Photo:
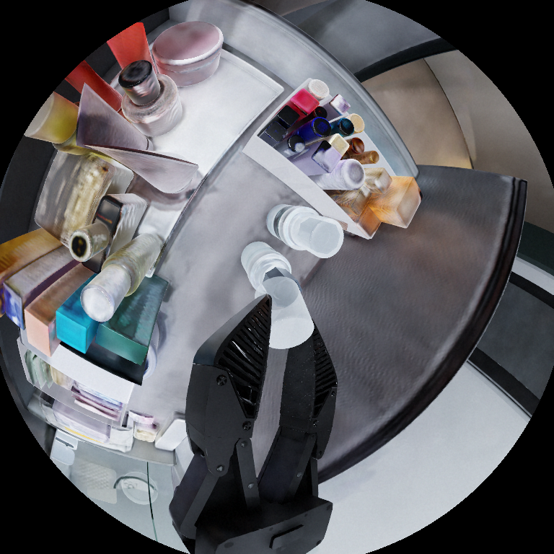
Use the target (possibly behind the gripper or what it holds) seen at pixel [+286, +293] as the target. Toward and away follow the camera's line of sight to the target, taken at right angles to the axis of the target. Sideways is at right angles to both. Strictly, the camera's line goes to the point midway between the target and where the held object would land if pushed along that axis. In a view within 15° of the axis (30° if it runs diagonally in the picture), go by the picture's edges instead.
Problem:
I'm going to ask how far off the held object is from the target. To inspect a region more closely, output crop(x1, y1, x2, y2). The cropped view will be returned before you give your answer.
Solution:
crop(200, 240, 320, 360)
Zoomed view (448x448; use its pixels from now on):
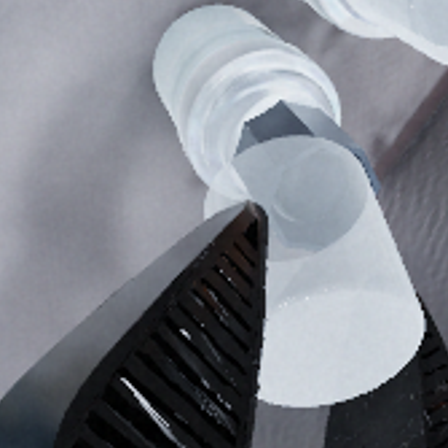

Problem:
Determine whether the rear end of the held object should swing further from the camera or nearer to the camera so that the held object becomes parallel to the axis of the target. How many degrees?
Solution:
Nearer, 7 degrees

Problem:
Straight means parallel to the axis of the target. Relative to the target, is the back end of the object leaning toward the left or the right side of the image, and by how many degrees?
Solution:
Toward the left side, 14 degrees

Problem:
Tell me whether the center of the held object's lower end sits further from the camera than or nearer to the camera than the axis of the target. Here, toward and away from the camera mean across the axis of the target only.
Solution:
Nearer

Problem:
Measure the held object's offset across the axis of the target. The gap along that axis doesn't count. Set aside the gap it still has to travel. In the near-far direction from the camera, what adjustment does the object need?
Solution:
Move it farther from the camera.

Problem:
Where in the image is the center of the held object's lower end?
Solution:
(287, 203)

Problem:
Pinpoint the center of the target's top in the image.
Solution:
(322, 199)

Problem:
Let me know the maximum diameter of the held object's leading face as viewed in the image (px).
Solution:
166 px

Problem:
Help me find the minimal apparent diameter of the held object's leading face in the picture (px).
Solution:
122 px

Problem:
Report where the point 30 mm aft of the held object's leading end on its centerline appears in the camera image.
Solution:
(322, 326)

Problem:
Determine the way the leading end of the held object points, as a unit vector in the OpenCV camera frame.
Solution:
[-0.19, -0.60, 0.78]

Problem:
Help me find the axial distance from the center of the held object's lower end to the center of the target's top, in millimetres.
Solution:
9.5 mm

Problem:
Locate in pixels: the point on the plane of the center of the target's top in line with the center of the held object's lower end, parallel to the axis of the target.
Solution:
(271, 181)

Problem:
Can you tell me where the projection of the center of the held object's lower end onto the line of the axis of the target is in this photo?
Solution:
(340, 220)
